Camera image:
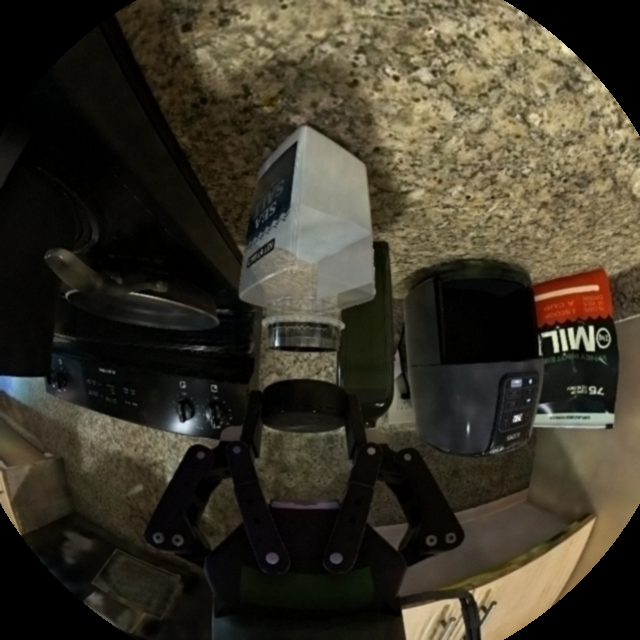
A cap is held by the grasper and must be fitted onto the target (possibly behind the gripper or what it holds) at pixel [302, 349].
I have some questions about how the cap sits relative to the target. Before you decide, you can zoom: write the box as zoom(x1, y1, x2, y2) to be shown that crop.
zoom(230, 290, 380, 440)
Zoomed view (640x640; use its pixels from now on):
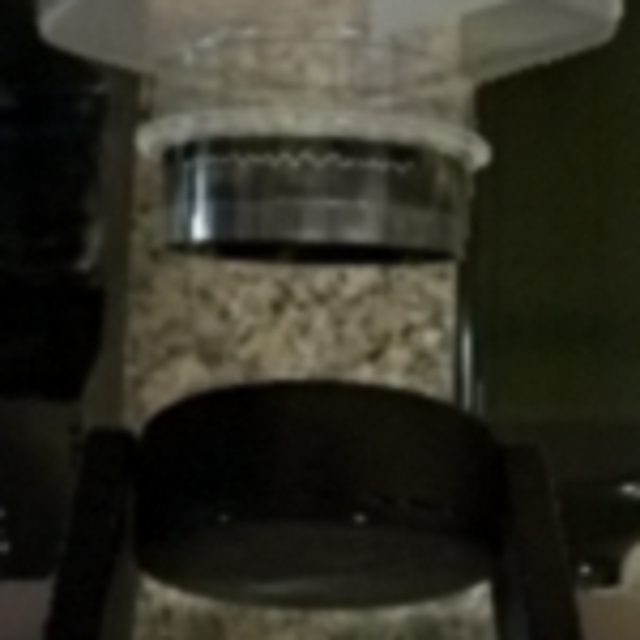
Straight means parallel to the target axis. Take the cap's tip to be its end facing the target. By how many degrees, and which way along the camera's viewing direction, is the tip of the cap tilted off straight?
27° away from the camera
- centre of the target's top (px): [309, 254]
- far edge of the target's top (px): [309, 265]
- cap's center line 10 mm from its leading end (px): [316, 513]
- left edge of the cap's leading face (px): [140, 445]
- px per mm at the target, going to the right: 6.4
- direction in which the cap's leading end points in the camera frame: [-0.01, -0.79, 0.62]
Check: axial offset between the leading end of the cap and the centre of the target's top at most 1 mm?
no
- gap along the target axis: 30.6 mm
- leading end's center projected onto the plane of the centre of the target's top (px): [323, 254]
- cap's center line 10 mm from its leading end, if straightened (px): [316, 516]
